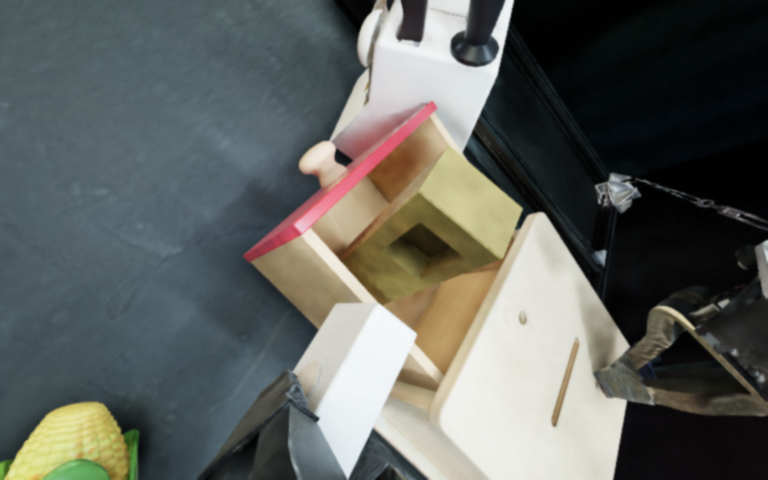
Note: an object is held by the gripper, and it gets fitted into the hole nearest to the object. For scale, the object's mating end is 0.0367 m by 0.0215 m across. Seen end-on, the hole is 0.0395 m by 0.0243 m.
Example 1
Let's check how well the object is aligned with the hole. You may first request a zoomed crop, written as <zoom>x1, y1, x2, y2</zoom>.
<zoom>210, 170, 520, 480</zoom>
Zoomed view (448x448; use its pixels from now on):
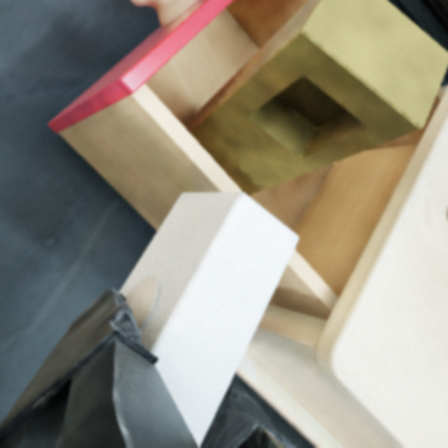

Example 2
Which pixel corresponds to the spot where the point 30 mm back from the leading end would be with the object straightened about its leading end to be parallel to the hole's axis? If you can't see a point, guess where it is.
(178, 311)

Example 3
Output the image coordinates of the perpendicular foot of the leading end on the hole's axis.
(249, 214)

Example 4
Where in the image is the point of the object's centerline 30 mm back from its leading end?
(179, 313)

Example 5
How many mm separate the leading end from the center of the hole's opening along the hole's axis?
34.1 mm

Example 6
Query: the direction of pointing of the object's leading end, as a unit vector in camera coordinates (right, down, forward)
[0.47, -0.76, 0.45]

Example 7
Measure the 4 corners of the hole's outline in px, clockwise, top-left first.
(246, 117), (303, 74), (369, 128), (300, 159)

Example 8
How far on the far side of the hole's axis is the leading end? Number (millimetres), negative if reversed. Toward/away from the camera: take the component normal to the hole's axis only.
3.9

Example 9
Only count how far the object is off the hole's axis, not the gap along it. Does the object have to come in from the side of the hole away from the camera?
Yes

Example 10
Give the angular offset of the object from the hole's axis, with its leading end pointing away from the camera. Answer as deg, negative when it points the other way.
-3

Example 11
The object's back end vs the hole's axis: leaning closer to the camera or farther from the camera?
Farther

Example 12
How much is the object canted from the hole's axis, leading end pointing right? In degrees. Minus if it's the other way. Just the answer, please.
-1

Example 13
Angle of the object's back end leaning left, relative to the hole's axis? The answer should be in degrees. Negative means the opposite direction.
-1

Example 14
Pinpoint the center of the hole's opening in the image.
(301, 122)

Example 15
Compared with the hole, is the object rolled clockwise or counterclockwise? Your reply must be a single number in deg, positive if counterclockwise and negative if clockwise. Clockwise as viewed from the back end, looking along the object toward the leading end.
-12

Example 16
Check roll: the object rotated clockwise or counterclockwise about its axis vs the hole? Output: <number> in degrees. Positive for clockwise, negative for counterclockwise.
12

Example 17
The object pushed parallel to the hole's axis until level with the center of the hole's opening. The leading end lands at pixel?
(289, 122)

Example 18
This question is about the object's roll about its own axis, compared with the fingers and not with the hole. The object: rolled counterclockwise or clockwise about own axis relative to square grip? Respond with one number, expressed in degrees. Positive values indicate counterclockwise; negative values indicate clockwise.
9

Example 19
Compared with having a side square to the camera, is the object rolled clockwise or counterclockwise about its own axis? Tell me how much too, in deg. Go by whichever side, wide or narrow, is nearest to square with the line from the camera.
Clockwise, 27 degrees

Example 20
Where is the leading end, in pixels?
(236, 212)

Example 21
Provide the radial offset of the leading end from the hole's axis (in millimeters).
5.1 mm

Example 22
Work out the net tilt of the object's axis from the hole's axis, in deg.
3 degrees
